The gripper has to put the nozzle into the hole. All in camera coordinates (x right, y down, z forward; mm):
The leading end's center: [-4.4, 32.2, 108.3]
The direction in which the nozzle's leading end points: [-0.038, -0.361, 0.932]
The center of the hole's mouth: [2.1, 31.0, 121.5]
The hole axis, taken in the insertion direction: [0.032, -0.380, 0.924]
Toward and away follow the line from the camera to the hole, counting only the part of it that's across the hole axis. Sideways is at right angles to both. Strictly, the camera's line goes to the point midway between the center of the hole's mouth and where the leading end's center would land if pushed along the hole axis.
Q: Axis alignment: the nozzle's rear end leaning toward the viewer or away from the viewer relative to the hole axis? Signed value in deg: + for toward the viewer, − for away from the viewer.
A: 1.4

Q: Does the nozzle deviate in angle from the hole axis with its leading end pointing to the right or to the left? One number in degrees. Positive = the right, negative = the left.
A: -4.0

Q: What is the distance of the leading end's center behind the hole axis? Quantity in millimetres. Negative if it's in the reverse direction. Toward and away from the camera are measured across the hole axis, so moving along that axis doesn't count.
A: -3.6

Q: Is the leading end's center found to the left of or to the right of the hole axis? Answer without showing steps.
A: Left
